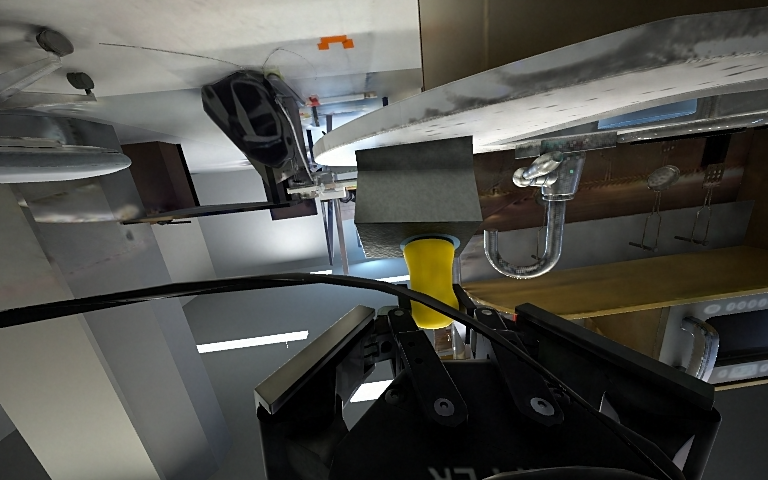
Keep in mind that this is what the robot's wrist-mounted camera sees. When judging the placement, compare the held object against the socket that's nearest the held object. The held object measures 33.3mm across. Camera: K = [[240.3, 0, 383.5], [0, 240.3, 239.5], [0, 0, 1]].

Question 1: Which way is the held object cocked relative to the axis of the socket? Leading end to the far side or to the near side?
Near side

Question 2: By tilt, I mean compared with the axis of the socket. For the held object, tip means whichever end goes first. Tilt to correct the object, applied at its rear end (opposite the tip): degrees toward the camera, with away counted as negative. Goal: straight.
4.3°

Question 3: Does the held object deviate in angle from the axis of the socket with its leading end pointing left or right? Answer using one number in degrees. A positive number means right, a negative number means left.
-0.1

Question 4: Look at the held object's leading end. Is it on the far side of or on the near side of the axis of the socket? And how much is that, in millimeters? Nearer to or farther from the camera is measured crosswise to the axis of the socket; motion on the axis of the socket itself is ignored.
Near side, 7 mm

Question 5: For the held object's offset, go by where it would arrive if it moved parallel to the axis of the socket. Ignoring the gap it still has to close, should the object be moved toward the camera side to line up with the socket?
No
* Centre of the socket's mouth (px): [429, 245]
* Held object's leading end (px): [427, 246]
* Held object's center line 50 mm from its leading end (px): [433, 325]
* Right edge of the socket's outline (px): [454, 244]
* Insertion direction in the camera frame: [0.01, -0.91, 0.41]
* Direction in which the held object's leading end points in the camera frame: [0.00, -0.94, 0.35]
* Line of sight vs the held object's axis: 71.7 degrees
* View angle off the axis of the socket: 67.3 degrees
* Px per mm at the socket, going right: 1.4
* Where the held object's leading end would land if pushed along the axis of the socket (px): [427, 242]
